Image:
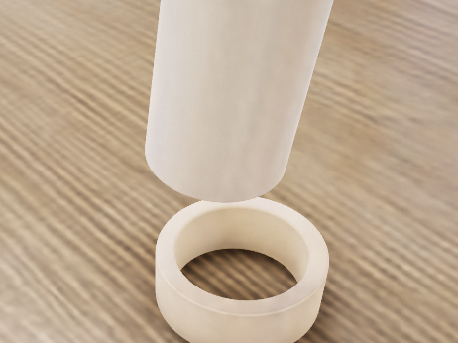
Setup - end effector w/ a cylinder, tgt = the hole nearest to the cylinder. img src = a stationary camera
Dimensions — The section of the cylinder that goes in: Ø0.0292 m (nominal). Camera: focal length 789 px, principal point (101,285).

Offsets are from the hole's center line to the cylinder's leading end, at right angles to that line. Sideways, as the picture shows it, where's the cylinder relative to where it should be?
Too far left
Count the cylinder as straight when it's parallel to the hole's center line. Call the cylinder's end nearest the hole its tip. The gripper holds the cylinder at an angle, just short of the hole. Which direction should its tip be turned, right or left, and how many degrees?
Right, 5.5 degrees
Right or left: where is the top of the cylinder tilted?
right
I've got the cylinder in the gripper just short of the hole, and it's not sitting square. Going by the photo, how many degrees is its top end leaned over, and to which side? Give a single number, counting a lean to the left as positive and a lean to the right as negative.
-5.5°
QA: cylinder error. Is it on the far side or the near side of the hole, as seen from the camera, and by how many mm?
Near side, 4.0 mm
